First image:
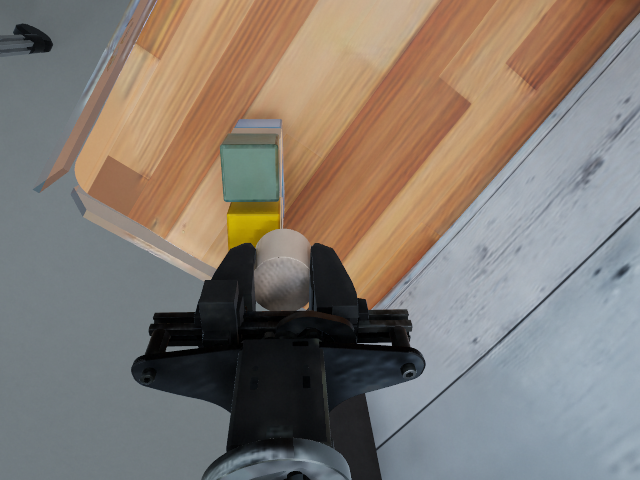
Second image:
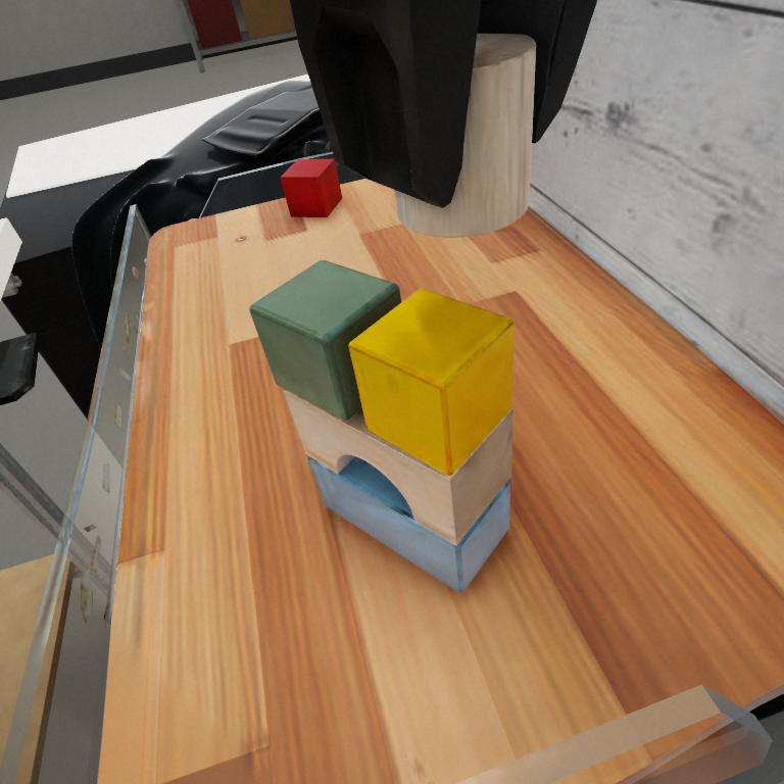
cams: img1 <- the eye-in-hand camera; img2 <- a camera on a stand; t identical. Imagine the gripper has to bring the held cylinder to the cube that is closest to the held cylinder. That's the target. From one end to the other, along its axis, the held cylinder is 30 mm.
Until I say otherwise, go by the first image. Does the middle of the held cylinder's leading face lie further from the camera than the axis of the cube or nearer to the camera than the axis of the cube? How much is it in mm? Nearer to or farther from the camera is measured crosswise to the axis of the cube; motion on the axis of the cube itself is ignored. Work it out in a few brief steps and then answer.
The first image: leading end at (283, 254), cube at (253, 238)
The second image: leading end at (461, 207), cube at (430, 330)
Let g be the gap along the axis, d the offset away from the first image's camera, and s the offset to the right in the first image
s ≈ 16.2 mm
In the first image it looks 5.2 mm out along the axis: 0.43 g + 0.9 d - 0.07 s = 5.2
In the second image it looks 26.0 mm out along the axis: 0.8 g - 0.44 d + 0.41 s = 26.0
Solving: g = 22.2 mm, d = -3.6 mm
Answer: Nearer, 3.6 mm
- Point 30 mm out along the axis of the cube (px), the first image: (248, 265)
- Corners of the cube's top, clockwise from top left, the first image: (225, 214), (279, 214), (280, 261), (228, 261)
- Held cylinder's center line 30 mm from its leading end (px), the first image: (282, 286)
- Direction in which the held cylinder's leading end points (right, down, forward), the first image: [-0.06, -0.43, 0.90]
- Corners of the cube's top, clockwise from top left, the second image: (344, 343), (420, 284), (516, 316), (443, 387)
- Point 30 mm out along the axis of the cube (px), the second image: (417, 205)
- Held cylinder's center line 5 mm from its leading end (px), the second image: (460, 184)
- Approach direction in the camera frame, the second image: [0.13, 0.73, 0.67]
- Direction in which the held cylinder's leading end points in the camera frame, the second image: [0.12, 0.73, 0.67]
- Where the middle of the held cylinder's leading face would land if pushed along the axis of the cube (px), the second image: (465, 293)
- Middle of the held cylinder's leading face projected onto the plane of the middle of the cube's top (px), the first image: (284, 236)
